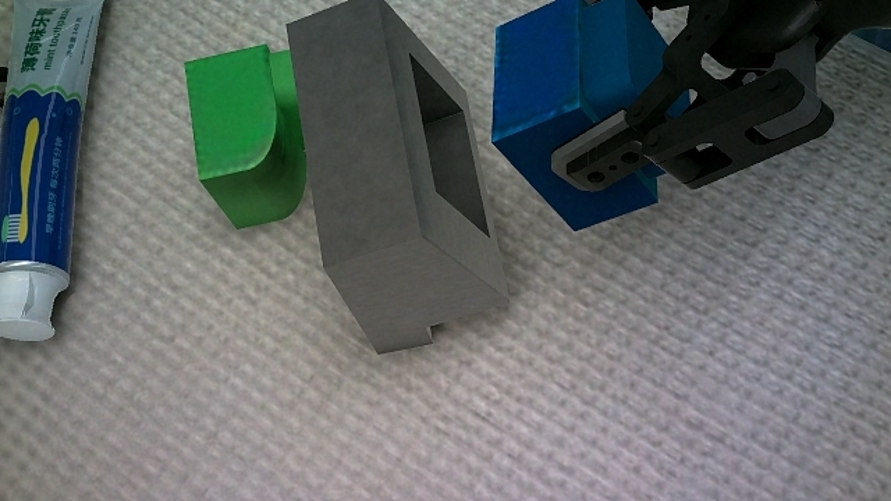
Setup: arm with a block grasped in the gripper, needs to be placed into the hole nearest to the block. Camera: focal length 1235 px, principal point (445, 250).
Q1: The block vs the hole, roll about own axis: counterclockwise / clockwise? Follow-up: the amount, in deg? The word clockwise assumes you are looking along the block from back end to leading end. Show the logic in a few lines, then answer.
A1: Across its leading end, its midline runs from (493, 82) to (573, 173)
Matched to the hole, that would run from (495, 105) to (571, 151)
So it's rolled about 20° clockwise
Answer: 20° clockwise
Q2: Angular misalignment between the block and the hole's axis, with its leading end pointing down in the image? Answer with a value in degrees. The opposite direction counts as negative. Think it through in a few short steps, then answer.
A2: Leading end at (535, 130)
30 mm back along its center line: (600, 103)
If it were straight, that would be at (605, 106)
The difference has a component of 4.1 px up in the image
At about 2.52 px/mm, that's 4.1 / 2.52 = 1.6 mm
Its back end leans asin(1.6 / 30) = 3° that way, so its leading end points down in the image
Answer: 3
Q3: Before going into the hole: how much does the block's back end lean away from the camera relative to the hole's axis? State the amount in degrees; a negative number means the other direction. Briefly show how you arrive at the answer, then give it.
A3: If it were straight, the block would be seen about 79° from end-on
It's seen about 67° from end-on
Its back end leans 79 - 67 = 12° towards the camera, so its leading end points away from the camera
Answer: -12
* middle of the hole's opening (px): (450, 148)
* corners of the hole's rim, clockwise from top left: (408, 51), (463, 111), (490, 238), (435, 191)
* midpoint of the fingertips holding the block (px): (568, 105)
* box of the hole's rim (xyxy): [408, 51, 490, 238]
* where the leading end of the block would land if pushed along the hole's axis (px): (441, 161)
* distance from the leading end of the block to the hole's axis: 21.7 mm
